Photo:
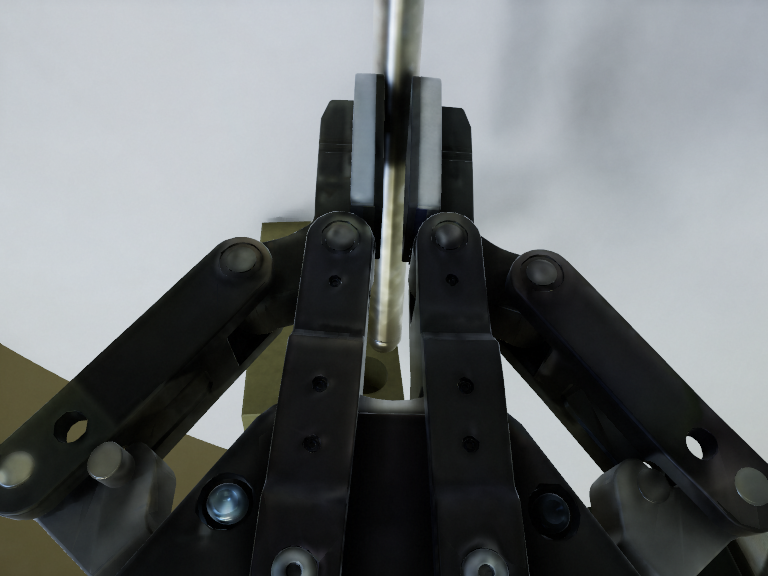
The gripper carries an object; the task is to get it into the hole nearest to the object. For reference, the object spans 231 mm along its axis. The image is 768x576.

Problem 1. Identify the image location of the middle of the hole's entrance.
(363, 374)

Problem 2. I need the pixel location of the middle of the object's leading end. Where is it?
(383, 345)

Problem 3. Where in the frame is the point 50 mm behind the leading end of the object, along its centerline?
(391, 212)

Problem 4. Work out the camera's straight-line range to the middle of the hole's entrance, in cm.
20.5 cm

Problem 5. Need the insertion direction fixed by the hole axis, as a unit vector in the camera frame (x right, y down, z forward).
[-0.02, 0.75, 0.66]

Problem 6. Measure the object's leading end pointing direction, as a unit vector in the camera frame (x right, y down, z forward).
[-0.04, 0.75, 0.67]

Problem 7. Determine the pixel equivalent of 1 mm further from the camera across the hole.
2.4

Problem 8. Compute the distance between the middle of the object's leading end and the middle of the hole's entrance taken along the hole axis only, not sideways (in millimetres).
10.4 mm

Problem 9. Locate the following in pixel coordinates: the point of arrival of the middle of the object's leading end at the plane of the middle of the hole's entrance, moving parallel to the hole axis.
(382, 367)

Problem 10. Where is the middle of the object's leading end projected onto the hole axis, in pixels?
(363, 352)

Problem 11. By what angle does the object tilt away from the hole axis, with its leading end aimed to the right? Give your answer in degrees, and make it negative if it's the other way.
-1

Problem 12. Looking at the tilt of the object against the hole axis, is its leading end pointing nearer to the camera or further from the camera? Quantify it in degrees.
0 deg

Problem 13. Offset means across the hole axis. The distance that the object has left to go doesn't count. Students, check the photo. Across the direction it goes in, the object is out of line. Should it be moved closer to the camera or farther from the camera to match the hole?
Closer

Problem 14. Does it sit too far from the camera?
Yes.

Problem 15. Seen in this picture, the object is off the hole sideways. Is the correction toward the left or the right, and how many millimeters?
Toward the left, 5.9 mm

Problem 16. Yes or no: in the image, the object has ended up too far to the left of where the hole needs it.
No

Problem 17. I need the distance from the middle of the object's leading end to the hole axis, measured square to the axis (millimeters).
6.6 mm
